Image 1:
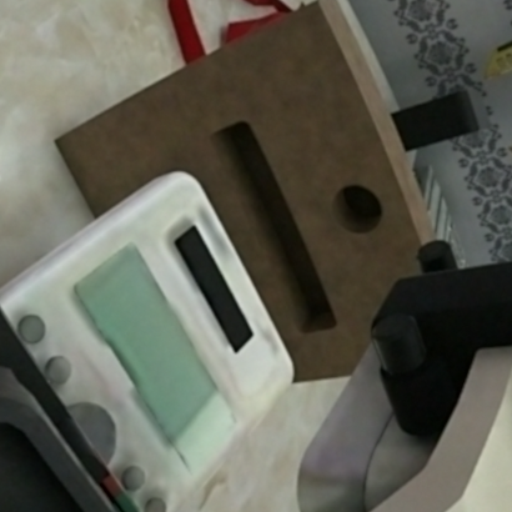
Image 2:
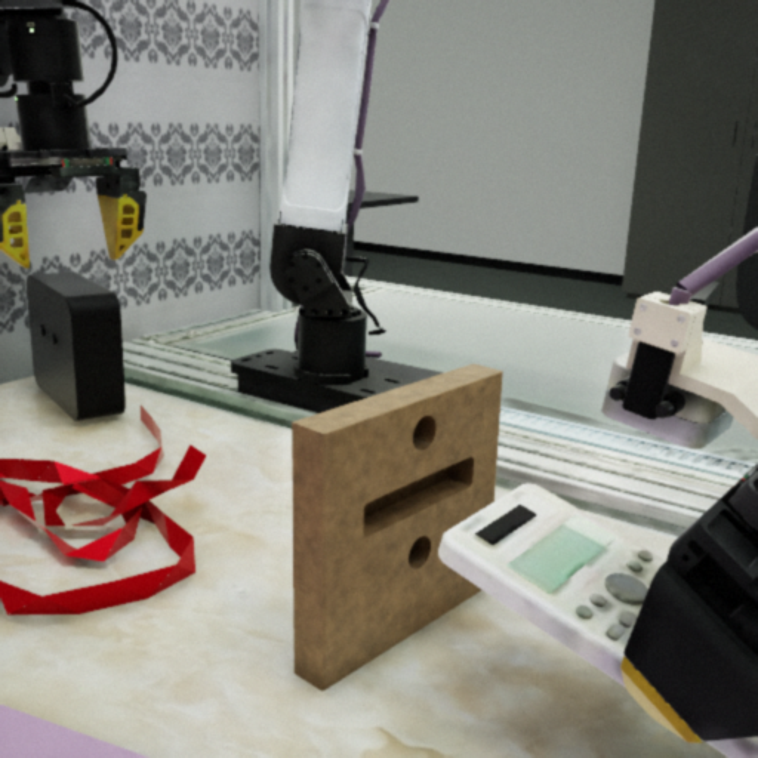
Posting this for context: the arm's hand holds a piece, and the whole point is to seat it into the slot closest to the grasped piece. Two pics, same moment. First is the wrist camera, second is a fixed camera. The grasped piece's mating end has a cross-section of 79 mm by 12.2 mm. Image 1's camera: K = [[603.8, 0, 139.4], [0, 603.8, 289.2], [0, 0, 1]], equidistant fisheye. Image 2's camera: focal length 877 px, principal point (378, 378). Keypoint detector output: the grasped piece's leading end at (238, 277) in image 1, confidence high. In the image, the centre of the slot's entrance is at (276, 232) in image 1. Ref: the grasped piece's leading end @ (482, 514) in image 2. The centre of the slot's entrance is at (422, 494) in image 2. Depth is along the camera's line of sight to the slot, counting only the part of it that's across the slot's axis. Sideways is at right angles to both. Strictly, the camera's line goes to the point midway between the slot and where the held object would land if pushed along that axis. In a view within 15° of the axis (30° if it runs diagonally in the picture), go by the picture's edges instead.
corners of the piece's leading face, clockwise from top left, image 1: (171, 179), (195, 171), (298, 369), (272, 368)
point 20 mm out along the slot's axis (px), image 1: (255, 256)
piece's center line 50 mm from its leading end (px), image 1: (129, 378)
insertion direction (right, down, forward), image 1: [0.54, -0.47, 0.70]
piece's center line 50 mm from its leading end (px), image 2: (575, 572)
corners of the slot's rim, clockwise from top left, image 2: (363, 504), (474, 454), (472, 485), (363, 538)
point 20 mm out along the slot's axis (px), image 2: (454, 506)
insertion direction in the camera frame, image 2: [-0.74, -0.22, 0.64]
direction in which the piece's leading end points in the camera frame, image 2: [-0.75, -0.43, 0.51]
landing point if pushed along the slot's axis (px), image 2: (421, 490)
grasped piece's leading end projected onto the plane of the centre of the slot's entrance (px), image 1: (281, 229)
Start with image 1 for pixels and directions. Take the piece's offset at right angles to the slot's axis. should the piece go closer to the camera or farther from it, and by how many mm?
farther from the camera, 2 mm
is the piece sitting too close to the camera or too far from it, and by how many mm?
too close to the camera, 2 mm
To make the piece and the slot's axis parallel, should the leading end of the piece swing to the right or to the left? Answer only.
left
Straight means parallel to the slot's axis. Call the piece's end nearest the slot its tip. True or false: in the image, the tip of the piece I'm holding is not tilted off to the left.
True
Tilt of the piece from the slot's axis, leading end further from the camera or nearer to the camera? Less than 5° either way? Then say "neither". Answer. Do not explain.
nearer
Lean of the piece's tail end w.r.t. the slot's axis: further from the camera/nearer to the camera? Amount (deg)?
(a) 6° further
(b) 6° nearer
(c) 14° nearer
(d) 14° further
d
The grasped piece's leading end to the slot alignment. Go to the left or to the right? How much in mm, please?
0 mm
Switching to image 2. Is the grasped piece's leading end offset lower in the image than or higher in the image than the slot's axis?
higher
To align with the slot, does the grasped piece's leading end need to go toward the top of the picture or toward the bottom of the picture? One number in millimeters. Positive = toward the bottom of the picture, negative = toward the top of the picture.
+1
